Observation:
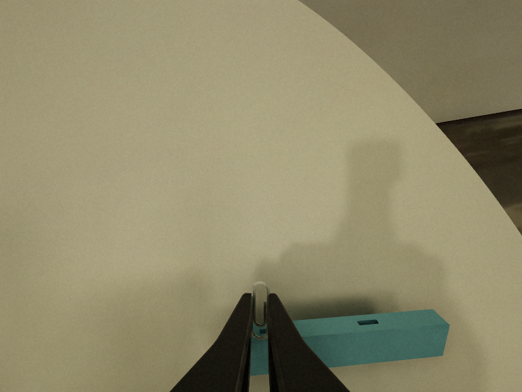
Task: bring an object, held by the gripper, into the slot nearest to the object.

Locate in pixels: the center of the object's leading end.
(259, 339)

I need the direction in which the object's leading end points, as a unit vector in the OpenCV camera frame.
[-0.01, 0.93, 0.35]

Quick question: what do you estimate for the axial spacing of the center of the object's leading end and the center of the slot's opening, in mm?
1 mm

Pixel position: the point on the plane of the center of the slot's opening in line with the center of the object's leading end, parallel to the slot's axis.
(259, 341)

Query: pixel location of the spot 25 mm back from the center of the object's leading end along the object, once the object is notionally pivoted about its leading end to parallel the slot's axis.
(259, 286)

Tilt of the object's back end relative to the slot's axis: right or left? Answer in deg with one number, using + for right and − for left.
0

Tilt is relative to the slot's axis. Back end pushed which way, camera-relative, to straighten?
Away from the camera.

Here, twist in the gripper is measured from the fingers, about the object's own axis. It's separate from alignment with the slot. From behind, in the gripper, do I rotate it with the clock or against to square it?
against

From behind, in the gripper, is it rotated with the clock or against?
with

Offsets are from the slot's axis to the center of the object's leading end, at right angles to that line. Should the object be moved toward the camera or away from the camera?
away from the camera

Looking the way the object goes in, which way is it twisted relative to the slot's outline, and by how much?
Clockwise, 24°

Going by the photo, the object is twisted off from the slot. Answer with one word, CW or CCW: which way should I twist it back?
CCW
